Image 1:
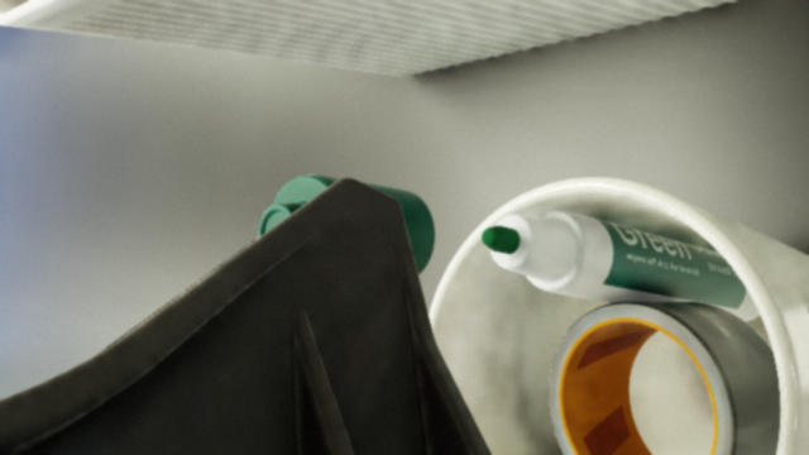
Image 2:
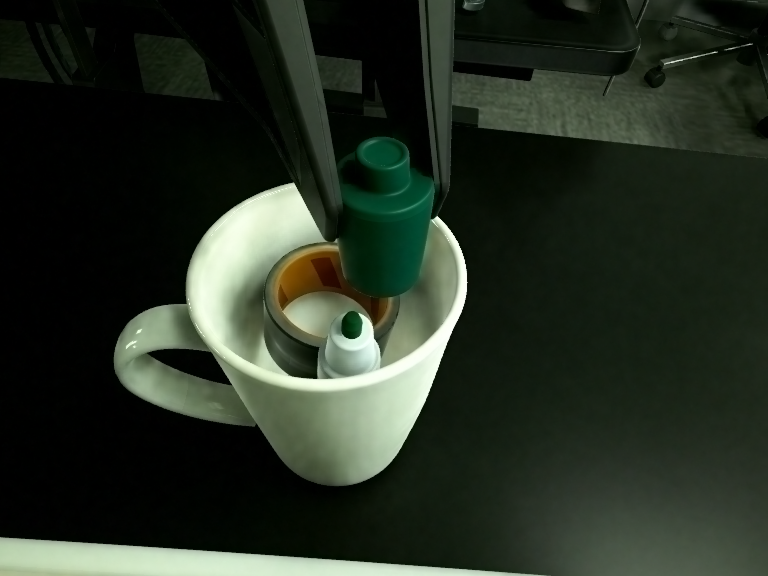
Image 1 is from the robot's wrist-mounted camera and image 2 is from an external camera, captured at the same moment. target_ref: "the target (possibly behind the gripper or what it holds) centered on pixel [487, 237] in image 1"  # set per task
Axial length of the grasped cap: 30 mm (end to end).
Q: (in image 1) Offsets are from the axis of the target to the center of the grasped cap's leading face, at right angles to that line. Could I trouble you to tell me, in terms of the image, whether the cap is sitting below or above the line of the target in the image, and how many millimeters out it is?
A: Below, 0.9 mm
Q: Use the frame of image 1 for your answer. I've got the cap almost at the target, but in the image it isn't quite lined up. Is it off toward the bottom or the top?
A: bottom
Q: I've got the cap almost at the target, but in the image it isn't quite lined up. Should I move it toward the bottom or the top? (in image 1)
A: top
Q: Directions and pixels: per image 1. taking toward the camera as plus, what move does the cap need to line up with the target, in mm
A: +6.2 mm
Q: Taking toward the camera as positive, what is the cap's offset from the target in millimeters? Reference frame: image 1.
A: -6.2 mm
